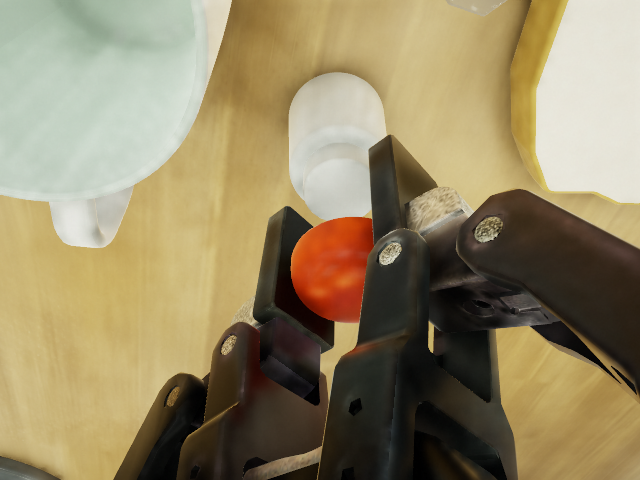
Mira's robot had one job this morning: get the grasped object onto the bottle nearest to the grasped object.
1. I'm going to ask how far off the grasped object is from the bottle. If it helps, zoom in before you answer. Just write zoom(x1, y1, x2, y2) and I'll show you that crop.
zoom(200, 120, 440, 360)
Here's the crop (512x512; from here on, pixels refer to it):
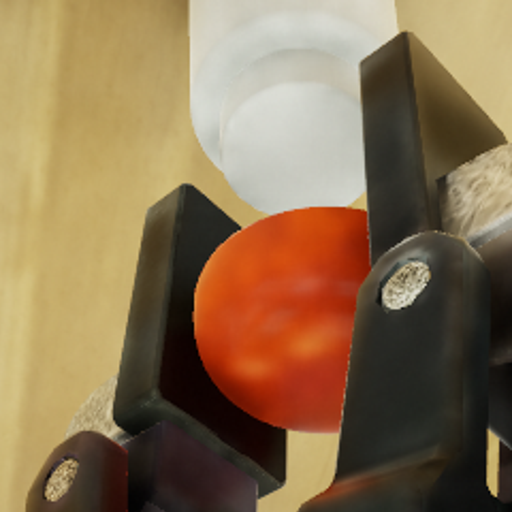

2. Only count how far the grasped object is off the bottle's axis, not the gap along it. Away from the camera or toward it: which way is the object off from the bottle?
away

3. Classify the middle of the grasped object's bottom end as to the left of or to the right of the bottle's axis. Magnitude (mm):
2 mm right

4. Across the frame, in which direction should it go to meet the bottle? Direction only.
left

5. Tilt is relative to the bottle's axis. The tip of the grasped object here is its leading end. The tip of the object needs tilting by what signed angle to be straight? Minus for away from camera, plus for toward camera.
-5.4°

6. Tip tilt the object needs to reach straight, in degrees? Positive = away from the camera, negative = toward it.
+5.4°
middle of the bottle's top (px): (300,156)
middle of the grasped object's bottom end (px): (325,302)
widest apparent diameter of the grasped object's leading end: 262 px
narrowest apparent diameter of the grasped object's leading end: 182 px
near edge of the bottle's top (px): (294,82)
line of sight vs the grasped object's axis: 45.9°
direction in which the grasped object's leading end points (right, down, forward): [0.03, -0.69, 0.73]
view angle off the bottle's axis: 32.7°

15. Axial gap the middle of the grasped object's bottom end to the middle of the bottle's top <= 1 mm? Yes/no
no
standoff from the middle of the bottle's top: 29 mm
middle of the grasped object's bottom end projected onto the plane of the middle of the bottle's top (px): (314,162)
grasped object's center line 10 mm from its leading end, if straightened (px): (330,362)
